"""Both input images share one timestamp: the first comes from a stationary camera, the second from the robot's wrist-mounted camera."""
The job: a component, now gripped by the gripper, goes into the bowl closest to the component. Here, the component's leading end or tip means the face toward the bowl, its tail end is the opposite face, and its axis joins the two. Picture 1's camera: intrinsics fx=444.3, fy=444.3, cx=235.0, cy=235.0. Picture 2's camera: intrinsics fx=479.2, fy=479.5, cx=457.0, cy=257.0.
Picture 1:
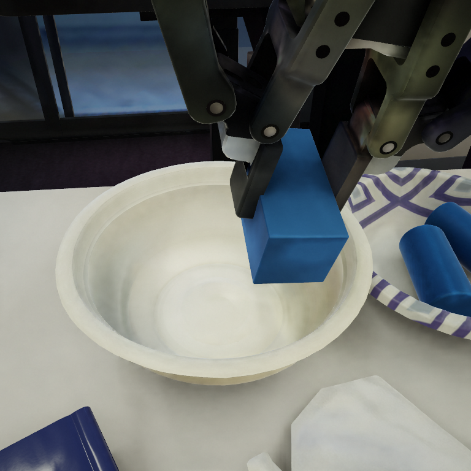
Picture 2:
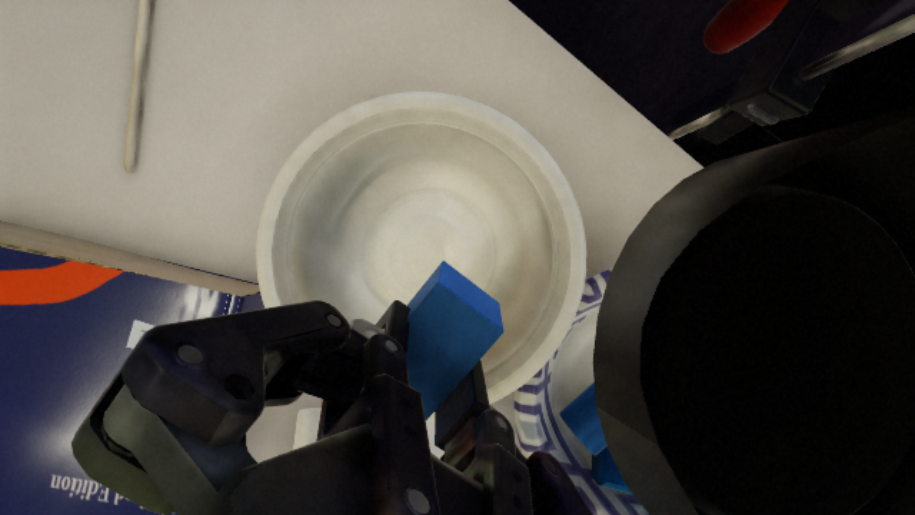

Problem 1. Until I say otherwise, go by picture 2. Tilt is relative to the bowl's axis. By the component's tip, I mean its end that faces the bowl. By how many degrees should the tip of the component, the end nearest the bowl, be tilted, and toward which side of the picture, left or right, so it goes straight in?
2.4° to the left
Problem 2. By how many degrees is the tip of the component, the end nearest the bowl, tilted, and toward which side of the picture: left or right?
2.4° to the right
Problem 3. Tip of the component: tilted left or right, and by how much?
Right by 2.4°
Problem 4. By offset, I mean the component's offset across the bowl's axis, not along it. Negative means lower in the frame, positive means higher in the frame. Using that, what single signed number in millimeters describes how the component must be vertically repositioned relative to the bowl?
+32.1 mm
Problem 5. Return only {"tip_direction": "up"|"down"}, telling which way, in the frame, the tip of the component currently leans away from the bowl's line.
{"tip_direction": "up"}
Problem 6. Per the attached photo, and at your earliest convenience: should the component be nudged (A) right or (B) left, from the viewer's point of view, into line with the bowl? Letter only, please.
B
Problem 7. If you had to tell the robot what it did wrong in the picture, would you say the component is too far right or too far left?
I'd say it's too far right.
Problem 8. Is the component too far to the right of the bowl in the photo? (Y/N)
Y
